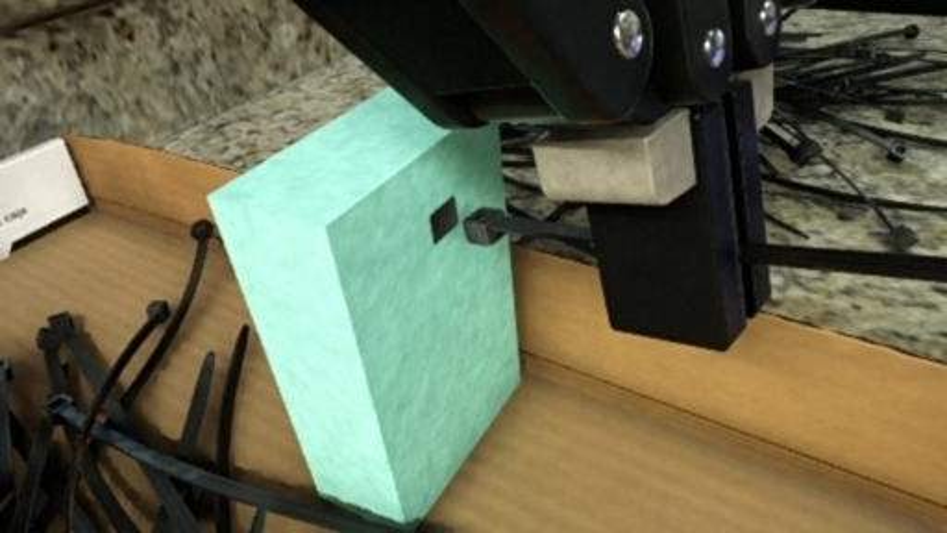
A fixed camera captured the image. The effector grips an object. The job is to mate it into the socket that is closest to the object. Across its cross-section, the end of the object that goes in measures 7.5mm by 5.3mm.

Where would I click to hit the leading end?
(472, 223)

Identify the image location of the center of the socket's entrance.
(444, 219)

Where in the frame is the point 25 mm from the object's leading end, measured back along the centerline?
(571, 237)

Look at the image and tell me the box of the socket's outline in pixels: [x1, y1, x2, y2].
[430, 195, 457, 244]

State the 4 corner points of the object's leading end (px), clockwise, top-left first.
(457, 221), (480, 204), (486, 225), (464, 243)

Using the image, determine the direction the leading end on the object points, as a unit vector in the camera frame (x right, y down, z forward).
[-0.73, -0.14, 0.67]

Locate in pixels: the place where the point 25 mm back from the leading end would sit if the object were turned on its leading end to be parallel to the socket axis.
(583, 249)

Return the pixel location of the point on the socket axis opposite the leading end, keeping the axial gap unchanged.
(476, 227)

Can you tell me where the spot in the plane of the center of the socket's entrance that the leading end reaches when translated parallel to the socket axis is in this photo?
(440, 216)

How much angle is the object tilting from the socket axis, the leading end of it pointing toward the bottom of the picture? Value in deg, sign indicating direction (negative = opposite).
4

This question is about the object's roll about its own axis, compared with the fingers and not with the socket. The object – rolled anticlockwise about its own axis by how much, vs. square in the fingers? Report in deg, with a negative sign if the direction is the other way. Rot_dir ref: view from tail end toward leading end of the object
5

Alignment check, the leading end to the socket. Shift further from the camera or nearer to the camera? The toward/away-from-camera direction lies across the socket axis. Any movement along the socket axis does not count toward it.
further

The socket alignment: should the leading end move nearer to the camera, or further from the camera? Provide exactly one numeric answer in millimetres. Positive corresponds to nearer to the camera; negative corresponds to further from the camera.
-2

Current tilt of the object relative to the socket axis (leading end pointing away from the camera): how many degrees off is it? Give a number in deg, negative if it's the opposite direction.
14

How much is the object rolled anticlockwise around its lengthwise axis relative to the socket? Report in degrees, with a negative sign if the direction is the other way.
1

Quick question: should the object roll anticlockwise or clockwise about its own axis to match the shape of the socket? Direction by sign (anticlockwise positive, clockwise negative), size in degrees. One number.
-1
